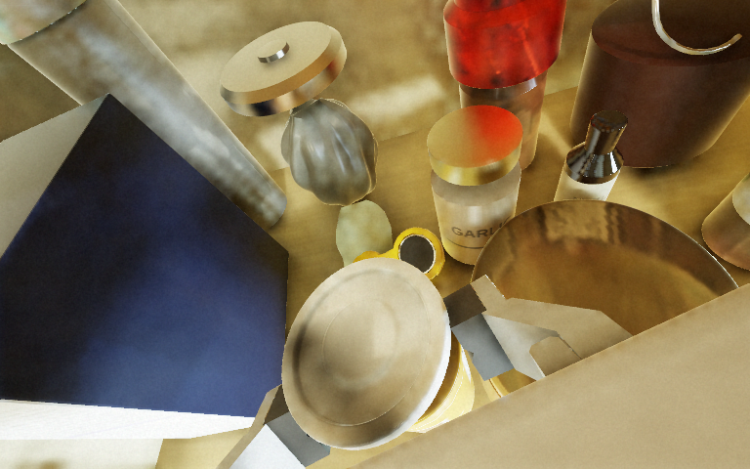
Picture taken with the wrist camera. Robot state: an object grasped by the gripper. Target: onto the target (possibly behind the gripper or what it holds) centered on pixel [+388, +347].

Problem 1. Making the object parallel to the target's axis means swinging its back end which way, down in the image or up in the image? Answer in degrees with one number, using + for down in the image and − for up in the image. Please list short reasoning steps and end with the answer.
Leading end at (363, 341)
10 mm back along its center line: (343, 327)
If it were straight, that would be at (350, 331)
The difference has a component of 4.7 px up in the image
At about 4.02 px/mm, that's 4.7 / 4.02 = 1.2 mm
Its back end leans asin(1.2 / 10) = 7° that way, so its leading end points down in the image
So: 7
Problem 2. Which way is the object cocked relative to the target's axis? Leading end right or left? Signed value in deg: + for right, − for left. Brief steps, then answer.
Leading end at (363, 341)
10 mm back along its center line: (343, 327)
If it were straight, that would be at (350, 331)
The difference has a component of 7.2 px left
At about 3.75 px/mm, that's 7.2 / 3.75 = 1.9 mm
Its back end leans asin(1.9 / 10) = 11° that way, so its leading end points right
So: 11
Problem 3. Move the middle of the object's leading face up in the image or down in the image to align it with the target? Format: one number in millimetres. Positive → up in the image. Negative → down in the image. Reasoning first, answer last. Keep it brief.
Leading end at (363, 341), target at (388, 347)
Gap along the axis ≈ 25.4 mm
Pushed straight on, it lands at (387, 360)
Its miss has a component of 13.0 px down in the image
Scale that way ≈ 3.06 px/mm
Offset = 13.0 / 3.06 = 4.2 mm
So: 4.2
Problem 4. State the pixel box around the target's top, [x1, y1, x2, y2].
[324, 283, 460, 428]
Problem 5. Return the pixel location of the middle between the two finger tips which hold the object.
(384, 349)
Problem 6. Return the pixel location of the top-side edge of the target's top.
(387, 282)
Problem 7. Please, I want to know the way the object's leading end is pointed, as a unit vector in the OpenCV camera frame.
[0.47, 0.58, 0.67]
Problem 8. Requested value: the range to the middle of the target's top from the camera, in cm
11.5 cm
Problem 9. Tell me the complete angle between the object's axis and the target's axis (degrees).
13°
